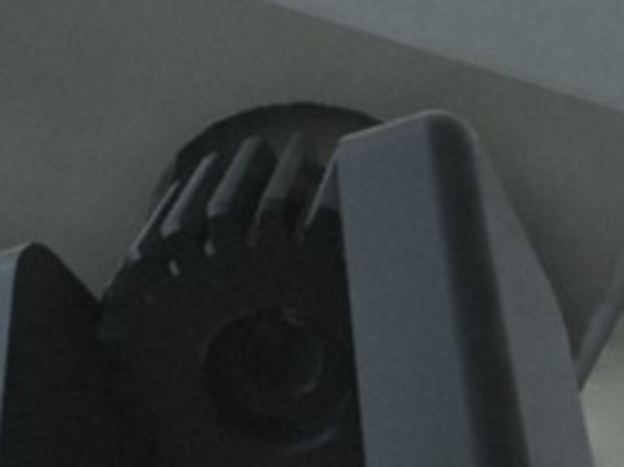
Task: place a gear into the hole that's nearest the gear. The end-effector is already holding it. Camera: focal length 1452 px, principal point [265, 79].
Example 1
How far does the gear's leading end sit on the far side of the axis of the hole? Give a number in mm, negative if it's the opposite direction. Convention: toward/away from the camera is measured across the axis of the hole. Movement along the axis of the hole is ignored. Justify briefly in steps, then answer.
Leading end at [306, 291], hole at [312, 263]
Gap along the axis ≈ 6.1 mm
Pushed straight in, it lands at [322, 245]
Its miss has a component of 20.5 px toward the camera
Scale that way ≈ 12.77 px/mm
Offset = 20.5 / 12.77 = 1.6 mm
Answer: -1.6
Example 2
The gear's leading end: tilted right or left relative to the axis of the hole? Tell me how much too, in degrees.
0°
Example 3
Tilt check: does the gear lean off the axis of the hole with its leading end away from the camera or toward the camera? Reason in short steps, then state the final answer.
If it were straight, the gear would be seen about 32° from end-on
It's seen about 27° from end-on
Its back end leans 32 - 27 = 5° toward the camera, so its leading end points away from the camera
Answer: away
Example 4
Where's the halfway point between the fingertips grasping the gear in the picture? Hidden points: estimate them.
[255, 282]
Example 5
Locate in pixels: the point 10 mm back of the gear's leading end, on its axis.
[280, 366]
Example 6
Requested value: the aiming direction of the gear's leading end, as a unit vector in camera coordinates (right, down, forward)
[0.18, -0.29, 0.94]
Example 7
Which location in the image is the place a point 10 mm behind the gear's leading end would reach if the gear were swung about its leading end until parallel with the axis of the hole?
[275, 378]
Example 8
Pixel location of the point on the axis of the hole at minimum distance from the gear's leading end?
[295, 309]
